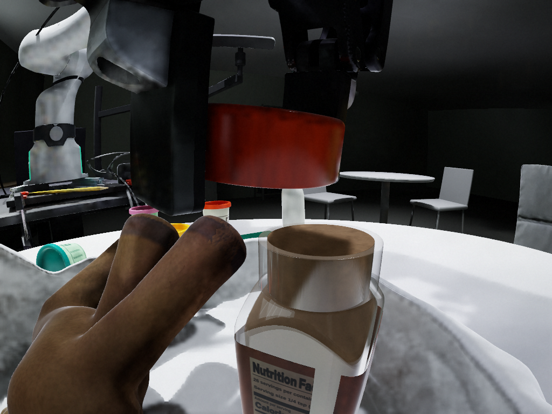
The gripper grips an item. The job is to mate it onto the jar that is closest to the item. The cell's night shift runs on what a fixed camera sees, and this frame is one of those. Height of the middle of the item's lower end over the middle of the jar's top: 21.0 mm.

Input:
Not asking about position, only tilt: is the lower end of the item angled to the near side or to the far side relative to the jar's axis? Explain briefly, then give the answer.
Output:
If it were straight, the item would be seen about 88° from end-on
It's seen about 80° from end-on
Its upper end leans 88 - 80 = 8° to the near side, so its lower end points to the far side
Answer: Far side
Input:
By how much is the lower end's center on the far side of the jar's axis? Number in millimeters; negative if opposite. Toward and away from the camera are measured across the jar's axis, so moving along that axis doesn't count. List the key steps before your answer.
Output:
Lower end at (255, 166), jar at (321, 236)
Gap along the axis ≈ 21.0 mm
Pushed straight on, it lands at (256, 242)
Its miss has a component of 6.5 px to the near side
Scale that way ≈ 1.03 px/mm
Offset = 6.5 / 1.03 = 6.3 mm
Answer: -6.3
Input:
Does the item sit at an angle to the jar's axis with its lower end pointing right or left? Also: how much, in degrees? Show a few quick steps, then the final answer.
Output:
Lower end at (255, 166)
10 mm back along its center line: (259, 129)
If it were straight, that would be at (255, 129)
The difference has a component of 4.8 px right
At about 3.79 px/mm, that's 4.8 / 3.79 = 1.3 mm
Its upper end leans asin(1.3 / 10) = 7° that way, so its lower end points left
Answer: 7° left
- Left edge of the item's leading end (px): (177, 158)
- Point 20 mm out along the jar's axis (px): (322, 169)
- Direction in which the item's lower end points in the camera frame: [-0.12, 0.94, 0.32]
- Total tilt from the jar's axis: 11°
